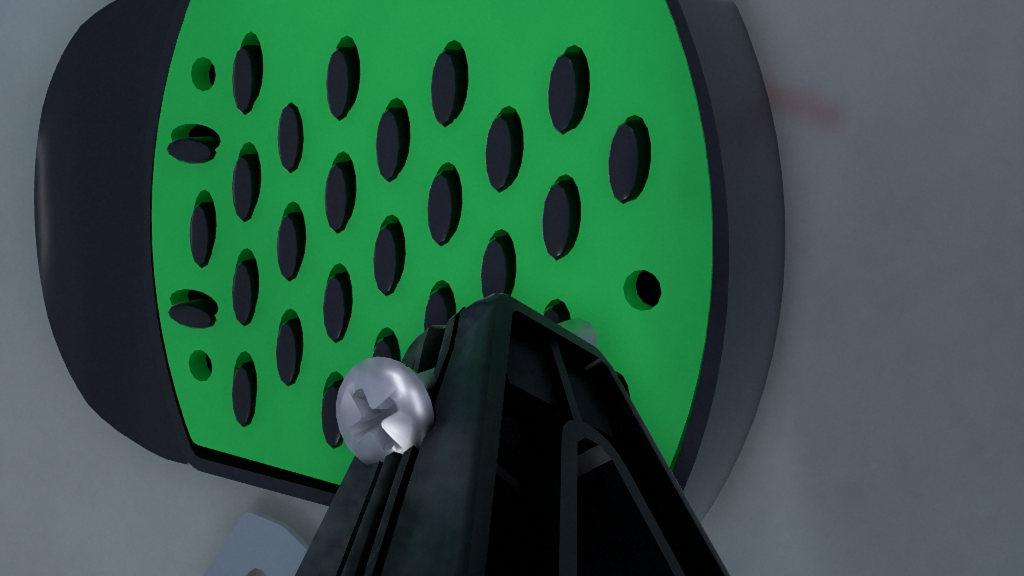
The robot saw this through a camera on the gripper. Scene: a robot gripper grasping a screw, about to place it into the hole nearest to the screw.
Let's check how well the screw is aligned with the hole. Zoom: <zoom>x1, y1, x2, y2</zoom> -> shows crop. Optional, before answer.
<zoom>200, 70, 690, 560</zoom>
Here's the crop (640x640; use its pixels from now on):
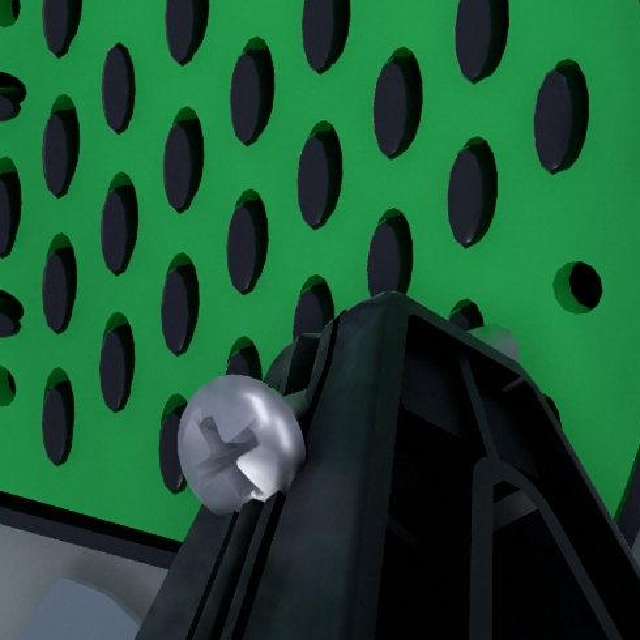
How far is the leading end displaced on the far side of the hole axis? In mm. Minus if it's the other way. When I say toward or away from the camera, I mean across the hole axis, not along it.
-2
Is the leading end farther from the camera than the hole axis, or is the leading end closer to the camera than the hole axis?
closer
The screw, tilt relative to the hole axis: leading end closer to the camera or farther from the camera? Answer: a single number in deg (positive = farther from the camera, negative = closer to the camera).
0.7
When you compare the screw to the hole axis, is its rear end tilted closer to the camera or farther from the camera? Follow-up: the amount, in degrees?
closer, 0.7°
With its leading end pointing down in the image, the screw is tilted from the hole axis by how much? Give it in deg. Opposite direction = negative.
-0.9
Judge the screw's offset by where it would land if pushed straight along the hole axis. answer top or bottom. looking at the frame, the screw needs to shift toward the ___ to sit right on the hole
top
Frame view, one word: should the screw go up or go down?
up
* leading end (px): [494, 351]
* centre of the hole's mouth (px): [577, 287]
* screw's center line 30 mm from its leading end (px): [236, 452]
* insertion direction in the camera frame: [0.51, -0.12, 0.85]
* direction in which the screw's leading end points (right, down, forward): [0.49, -0.14, 0.86]
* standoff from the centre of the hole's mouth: 20 mm
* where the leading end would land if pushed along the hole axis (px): [606, 311]
